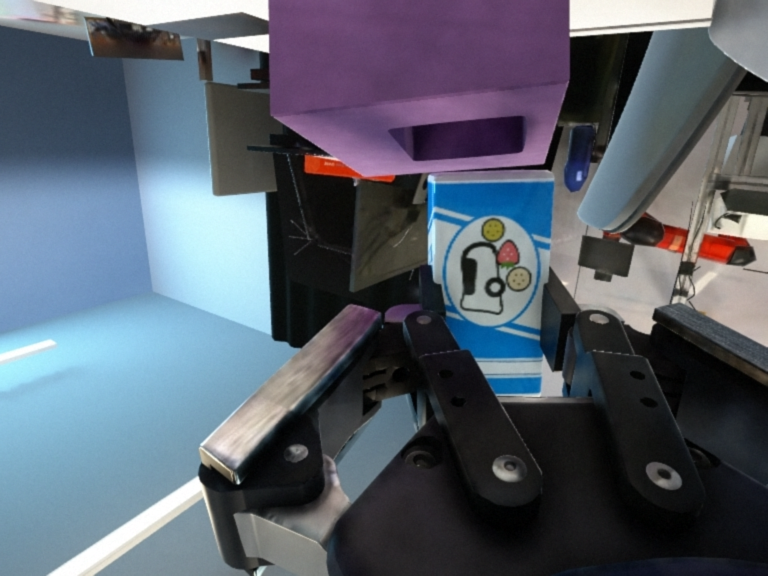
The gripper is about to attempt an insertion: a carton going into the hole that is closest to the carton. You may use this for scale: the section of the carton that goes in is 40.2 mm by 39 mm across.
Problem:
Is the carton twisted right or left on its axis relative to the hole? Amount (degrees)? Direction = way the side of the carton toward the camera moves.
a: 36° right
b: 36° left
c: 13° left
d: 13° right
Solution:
d
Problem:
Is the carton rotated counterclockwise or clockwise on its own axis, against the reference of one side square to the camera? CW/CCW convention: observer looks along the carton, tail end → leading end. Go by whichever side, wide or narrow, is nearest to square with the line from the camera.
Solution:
Clockwise
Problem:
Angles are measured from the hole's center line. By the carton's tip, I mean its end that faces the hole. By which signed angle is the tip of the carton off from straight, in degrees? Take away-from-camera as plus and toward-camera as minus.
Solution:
-13°
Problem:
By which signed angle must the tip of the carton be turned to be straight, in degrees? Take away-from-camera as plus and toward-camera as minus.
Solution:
+13°
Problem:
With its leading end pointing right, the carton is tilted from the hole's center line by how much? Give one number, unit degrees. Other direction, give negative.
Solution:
+1
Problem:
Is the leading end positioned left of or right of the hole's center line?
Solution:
Right
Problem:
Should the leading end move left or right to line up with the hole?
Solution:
Left
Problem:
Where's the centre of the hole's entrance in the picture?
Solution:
(461, 142)
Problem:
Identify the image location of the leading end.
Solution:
(484, 171)
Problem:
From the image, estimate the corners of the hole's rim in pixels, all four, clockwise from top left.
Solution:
(385, 128), (528, 113), (524, 153), (414, 161)
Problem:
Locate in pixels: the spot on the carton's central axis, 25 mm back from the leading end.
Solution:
(482, 241)
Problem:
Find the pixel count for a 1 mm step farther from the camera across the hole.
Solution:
0.8
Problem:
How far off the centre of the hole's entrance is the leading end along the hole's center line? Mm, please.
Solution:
11.0 mm
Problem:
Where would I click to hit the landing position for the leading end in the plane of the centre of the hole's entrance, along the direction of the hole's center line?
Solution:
(484, 140)
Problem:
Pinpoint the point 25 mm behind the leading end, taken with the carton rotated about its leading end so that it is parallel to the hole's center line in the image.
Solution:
(484, 242)
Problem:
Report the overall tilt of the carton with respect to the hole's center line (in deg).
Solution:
13
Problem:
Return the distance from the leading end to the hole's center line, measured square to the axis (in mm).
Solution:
7.8
